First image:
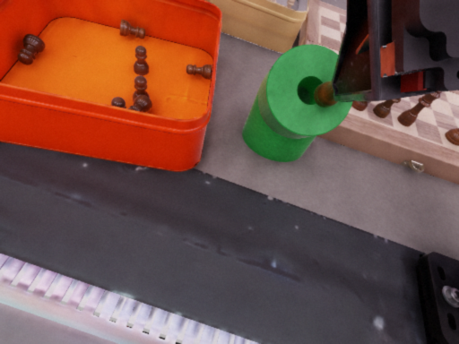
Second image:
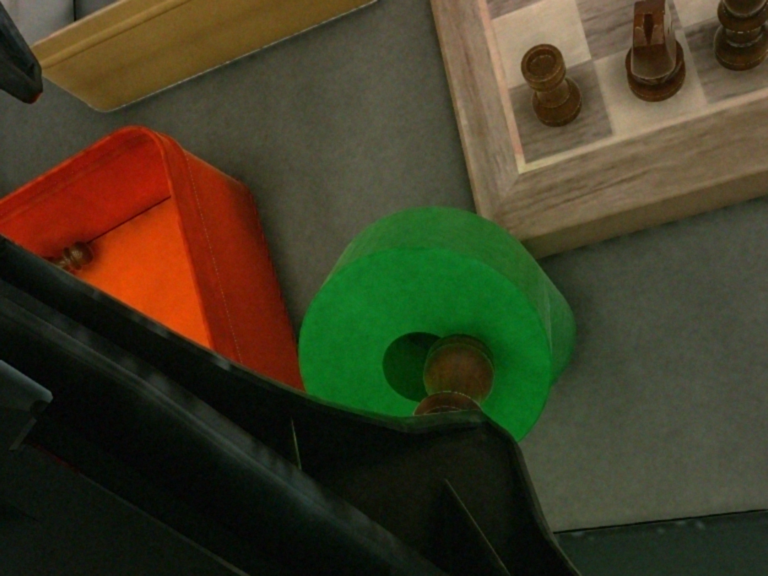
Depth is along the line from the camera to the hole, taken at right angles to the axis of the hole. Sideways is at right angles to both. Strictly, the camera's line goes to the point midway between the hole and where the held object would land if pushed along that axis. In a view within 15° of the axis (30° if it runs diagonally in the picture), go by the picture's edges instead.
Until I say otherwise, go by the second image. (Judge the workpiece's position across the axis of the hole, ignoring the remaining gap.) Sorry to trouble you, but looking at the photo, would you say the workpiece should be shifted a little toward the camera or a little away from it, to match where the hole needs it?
away

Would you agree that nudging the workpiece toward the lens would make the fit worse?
Yes

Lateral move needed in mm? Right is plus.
-9.9 mm

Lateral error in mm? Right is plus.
9.9 mm
